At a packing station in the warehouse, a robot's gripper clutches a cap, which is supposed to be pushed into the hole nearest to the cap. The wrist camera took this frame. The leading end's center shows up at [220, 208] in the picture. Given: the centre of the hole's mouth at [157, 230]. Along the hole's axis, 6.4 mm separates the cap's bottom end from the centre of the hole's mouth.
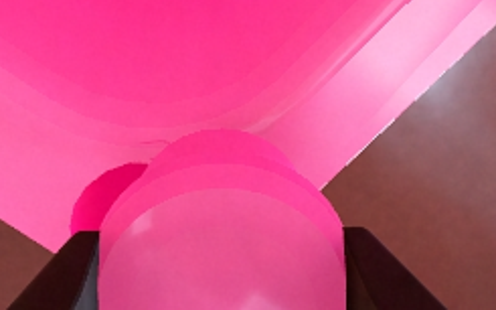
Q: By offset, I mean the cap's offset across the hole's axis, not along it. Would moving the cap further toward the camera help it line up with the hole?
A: No
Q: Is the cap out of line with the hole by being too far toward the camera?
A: Yes
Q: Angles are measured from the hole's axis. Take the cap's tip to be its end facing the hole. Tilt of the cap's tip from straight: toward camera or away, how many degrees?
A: Away, 10°
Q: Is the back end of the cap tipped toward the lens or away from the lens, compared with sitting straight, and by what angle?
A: Toward the lens, 10°
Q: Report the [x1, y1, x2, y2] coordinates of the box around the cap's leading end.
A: [135, 128, 306, 285]
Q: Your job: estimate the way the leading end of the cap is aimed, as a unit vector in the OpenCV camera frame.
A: [0.00, -0.20, 0.98]
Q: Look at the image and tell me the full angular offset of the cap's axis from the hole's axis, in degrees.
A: 10°
